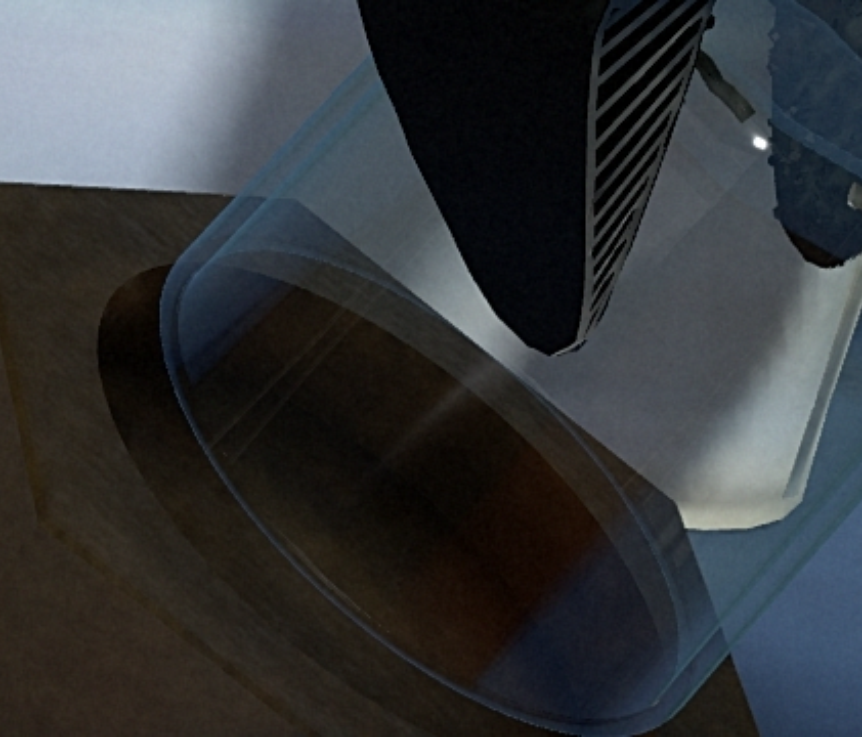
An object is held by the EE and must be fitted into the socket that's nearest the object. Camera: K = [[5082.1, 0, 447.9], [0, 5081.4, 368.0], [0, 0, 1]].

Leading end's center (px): [431, 481]
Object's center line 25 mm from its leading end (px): [571, 327]
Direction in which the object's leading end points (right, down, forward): [-0.60, 0.67, 0.43]
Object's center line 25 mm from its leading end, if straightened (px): [567, 321]
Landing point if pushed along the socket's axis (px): [386, 534]

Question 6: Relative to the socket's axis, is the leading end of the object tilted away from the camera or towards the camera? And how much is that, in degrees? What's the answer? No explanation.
Away, 1°

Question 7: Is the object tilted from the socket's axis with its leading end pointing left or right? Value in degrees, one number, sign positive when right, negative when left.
-2

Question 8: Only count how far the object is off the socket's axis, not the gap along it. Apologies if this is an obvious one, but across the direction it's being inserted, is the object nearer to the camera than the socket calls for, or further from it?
nearer

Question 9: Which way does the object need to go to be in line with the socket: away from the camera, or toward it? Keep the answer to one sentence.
It needs to go away from the camera.
